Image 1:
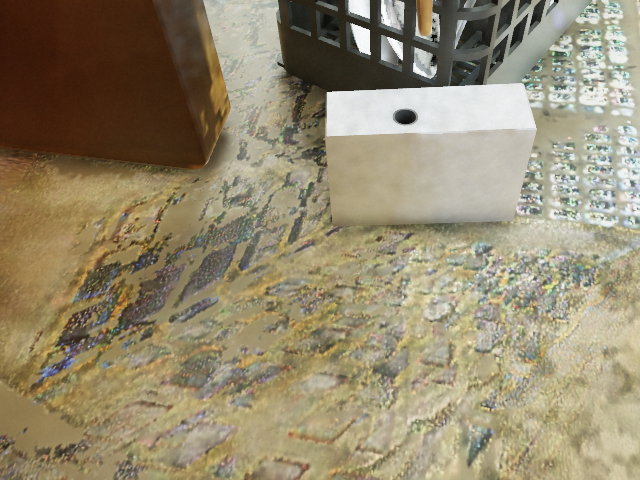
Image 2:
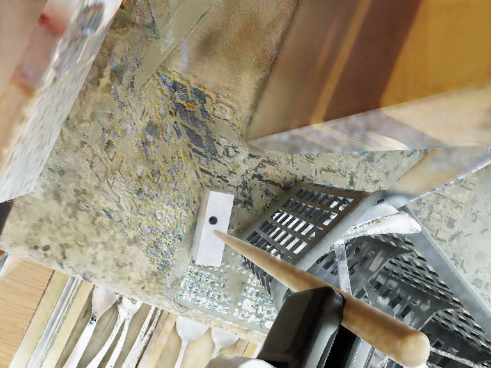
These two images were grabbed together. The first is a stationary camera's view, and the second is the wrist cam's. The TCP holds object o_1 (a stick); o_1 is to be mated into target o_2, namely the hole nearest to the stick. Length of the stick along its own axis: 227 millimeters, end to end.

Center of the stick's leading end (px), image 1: (425, 32)
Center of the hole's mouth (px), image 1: (405, 116)
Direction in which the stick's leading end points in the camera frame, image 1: [0.15, 0.63, 0.76]
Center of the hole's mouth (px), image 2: (213, 220)
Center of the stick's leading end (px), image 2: (214, 231)
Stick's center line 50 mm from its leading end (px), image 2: (229, 240)
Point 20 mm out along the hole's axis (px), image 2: (216, 224)
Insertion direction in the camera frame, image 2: [-0.21, -0.08, 0.98]
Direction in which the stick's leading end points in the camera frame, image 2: [-0.24, 0.00, 0.97]
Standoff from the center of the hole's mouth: 28 mm
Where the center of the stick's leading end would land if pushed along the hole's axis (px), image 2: (209, 224)
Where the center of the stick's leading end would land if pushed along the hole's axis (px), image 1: (419, 121)

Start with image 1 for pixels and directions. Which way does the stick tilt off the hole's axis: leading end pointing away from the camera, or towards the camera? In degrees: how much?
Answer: Towards, 1°

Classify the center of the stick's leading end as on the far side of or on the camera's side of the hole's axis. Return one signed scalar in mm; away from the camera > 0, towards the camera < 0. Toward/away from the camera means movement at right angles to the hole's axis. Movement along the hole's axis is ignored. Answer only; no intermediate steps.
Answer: -2

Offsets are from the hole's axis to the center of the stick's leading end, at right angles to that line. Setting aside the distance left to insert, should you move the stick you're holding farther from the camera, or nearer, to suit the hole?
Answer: Farther

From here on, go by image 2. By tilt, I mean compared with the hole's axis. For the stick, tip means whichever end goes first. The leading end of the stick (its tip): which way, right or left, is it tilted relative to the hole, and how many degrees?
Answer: Left, 2°

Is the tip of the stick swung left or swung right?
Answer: It's swung left.

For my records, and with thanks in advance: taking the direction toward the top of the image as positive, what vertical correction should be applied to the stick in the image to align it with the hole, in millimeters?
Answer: +3 mm
